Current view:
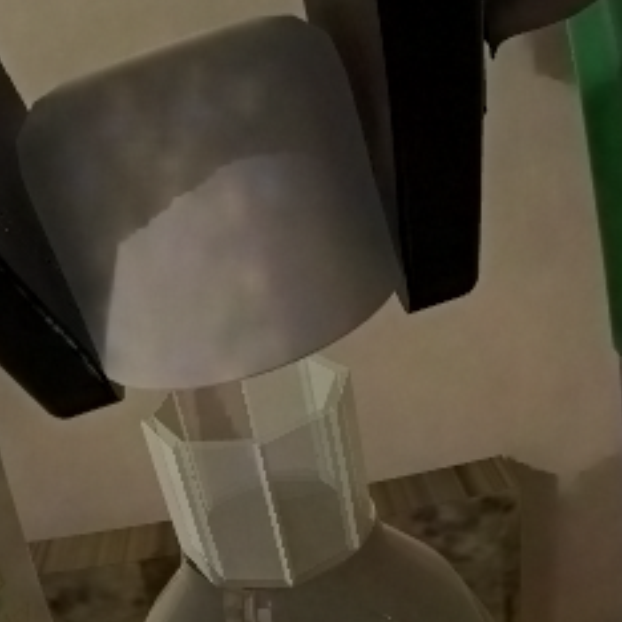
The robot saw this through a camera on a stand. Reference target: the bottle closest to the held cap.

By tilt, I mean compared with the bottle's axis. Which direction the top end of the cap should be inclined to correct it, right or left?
It should be inclined to the right.
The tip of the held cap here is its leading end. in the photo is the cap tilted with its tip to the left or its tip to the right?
right
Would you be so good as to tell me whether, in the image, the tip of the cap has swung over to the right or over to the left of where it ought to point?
It has swung 7° over to the right.
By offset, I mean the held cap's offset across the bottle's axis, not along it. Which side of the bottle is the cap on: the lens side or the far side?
the lens side
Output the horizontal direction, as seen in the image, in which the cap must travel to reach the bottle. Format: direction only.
left
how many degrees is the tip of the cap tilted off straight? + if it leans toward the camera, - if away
-4°
